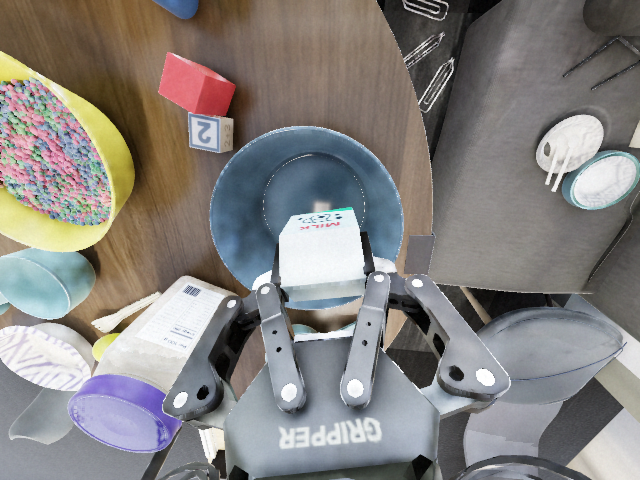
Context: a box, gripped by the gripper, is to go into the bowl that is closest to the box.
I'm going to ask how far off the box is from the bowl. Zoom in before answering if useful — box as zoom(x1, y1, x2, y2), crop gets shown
zoom(180, 10, 570, 400)
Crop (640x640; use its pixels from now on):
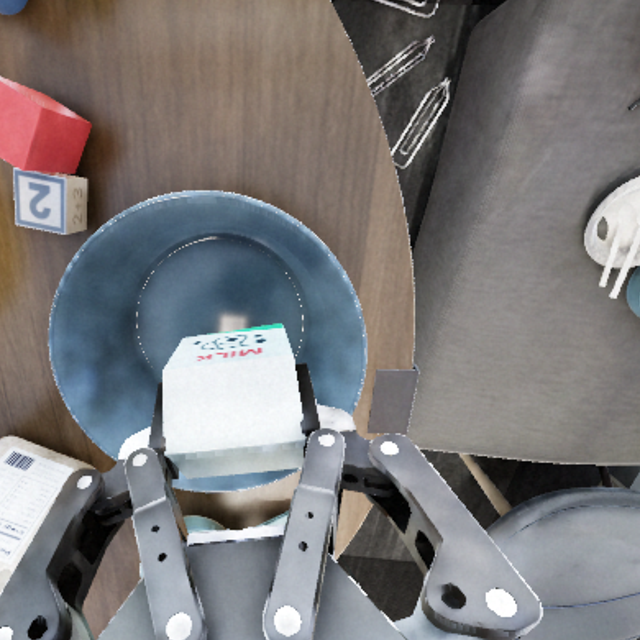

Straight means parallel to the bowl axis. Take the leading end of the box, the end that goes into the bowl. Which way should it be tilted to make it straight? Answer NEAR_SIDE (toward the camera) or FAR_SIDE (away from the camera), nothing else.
NEAR_SIDE

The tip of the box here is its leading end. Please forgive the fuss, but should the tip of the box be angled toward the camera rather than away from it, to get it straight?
Yes

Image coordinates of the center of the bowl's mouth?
(204, 367)

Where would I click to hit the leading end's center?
(239, 375)

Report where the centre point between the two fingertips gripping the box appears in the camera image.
(234, 383)

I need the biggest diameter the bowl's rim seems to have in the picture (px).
311 px

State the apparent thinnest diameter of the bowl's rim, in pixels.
288 px

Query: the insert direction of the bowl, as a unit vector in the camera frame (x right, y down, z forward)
[0.08, -0.43, 0.90]

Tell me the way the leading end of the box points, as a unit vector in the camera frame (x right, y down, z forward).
[0.06, -0.35, 0.94]

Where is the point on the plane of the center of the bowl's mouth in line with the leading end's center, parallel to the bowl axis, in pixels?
(239, 371)

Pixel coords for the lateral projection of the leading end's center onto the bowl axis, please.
(202, 371)

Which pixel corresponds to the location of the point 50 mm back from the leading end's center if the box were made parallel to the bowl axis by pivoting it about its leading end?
(232, 426)
